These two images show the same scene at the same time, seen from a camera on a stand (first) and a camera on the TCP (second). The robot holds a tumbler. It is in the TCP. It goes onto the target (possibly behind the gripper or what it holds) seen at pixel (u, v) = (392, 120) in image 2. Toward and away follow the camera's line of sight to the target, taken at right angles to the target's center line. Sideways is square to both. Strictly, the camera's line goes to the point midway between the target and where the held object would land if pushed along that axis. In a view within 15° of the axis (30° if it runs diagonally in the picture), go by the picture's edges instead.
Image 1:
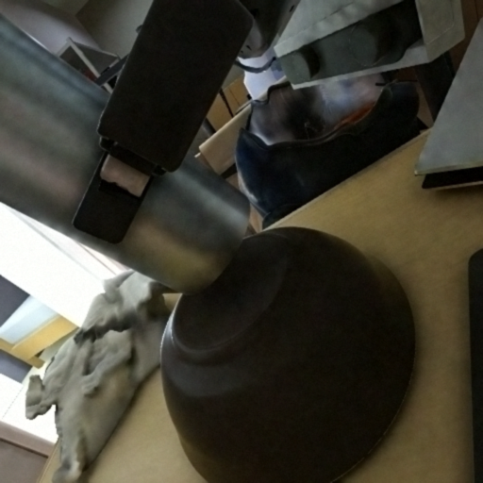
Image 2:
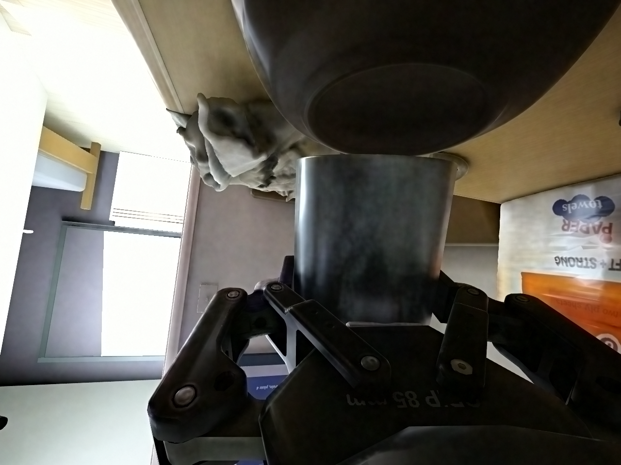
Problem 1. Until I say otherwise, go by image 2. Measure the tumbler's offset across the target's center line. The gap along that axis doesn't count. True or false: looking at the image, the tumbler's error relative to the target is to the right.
False

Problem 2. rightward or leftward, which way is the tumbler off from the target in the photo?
leftward

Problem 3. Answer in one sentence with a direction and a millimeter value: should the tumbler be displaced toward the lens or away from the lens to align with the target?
It should be displaced 13 mm away from the lens.

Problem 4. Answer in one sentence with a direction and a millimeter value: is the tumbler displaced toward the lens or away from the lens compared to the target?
It is displaced 13 mm toward the lens.

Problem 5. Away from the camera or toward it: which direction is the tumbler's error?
Toward the camera.

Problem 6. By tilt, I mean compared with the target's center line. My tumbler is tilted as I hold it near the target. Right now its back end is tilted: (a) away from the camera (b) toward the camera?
a

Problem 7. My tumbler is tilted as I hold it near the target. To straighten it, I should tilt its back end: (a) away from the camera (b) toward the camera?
b

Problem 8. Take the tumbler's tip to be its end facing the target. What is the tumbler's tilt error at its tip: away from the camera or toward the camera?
The tip is off by 15° toward the camera.
